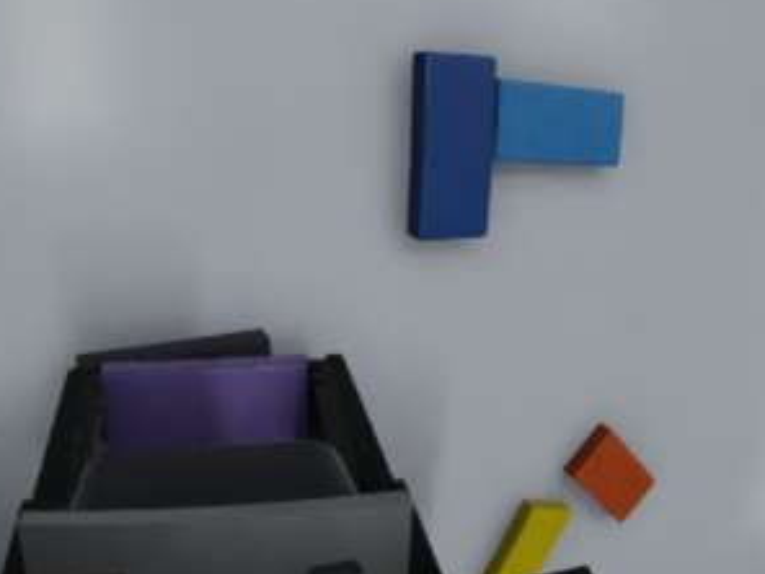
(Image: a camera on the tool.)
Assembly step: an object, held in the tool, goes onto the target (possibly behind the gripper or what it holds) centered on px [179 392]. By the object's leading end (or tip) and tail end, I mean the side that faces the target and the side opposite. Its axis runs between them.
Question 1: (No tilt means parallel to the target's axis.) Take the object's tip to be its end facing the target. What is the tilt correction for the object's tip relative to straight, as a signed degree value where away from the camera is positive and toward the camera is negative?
-9°
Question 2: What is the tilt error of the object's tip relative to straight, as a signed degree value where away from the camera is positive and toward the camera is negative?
+9°
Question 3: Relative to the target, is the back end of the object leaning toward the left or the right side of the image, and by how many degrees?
Toward the left side, 8 degrees
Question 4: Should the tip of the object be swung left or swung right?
It should be swung left.
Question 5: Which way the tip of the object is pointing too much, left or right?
It points too much to the right.
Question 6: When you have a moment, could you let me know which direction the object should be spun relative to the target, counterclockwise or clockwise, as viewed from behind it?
Counterclockwise
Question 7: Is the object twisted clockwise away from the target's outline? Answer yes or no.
Yes
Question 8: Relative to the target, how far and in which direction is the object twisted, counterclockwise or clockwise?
It's twisted 3° clockwise.
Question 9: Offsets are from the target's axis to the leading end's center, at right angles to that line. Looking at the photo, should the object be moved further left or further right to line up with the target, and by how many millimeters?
Further left, 5 mm
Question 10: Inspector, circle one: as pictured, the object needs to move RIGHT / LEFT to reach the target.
Left
